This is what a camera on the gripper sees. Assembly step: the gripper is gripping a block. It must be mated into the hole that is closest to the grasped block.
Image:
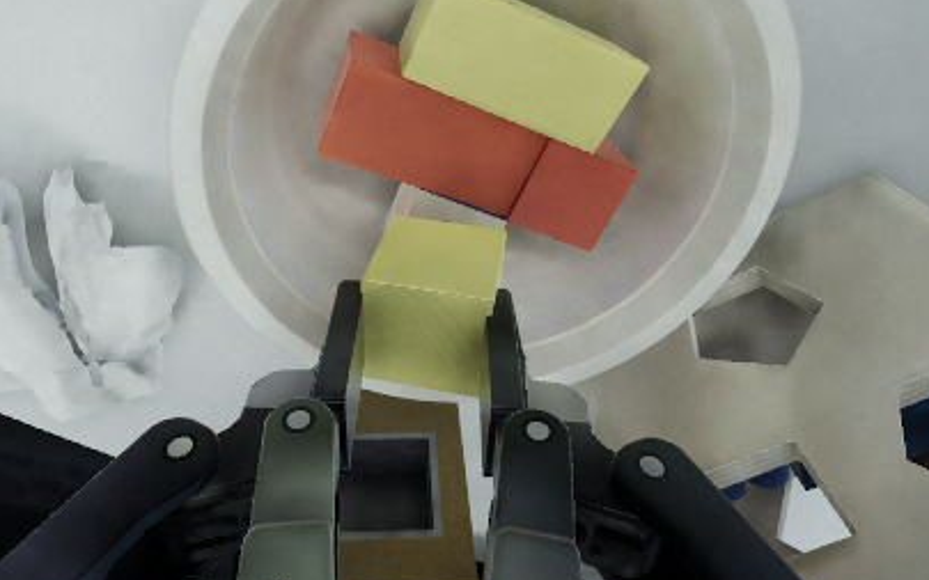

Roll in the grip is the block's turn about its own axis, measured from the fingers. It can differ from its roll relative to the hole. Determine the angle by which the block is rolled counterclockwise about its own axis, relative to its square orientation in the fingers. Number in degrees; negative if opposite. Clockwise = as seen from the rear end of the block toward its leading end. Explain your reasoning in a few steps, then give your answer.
Across its leading end, its midline runs from [378, 337] to [489, 356]
Square in the fingers, that would run from [376, 344] to [489, 349]
So it's rolled about 10° clockwise
Answer: -10
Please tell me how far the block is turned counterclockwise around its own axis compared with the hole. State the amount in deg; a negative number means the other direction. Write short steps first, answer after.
Across its leading end, its midline runs from [378, 337] to [489, 356]
Matched to the hole, that would run from [375, 347] to [489, 346]
So it's rolled about 15° clockwise
Answer: -15
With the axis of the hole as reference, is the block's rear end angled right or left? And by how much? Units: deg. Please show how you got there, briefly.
Leading end at [433, 347]
20 mm back along its center line: [436, 286]
If it were straight, that would be at [436, 286]
The difference has a component of 0.2 px left
At about 4.04 px/mm, that's 0.2 / 4.04 = 0.0 mm
Its rear end leans asin(0.0 / 20) = 0° that way
Answer: 0°
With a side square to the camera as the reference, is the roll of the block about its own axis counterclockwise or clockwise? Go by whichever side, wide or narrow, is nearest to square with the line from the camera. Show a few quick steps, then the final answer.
Across its leading end, its midline runs from [378, 337] to [489, 356]
Square to the camera, that would run from [376, 343] to [489, 350]
So it's rolled about 9° clockwise
Answer: Clockwise
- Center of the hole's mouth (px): [379, 481]
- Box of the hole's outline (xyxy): [322, 438, 434, 533]
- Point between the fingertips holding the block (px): [425, 316]
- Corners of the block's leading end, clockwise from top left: [392, 303], [495, 320], [481, 400], [361, 378]
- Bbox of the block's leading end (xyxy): [361, 303, 495, 400]
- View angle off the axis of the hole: 36°
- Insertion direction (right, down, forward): [-0.05, 0.86, 0.51]
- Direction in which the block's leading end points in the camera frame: [-0.05, 0.87, 0.50]
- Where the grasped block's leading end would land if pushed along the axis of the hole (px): [424, 483]
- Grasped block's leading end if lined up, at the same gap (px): [380, 345]
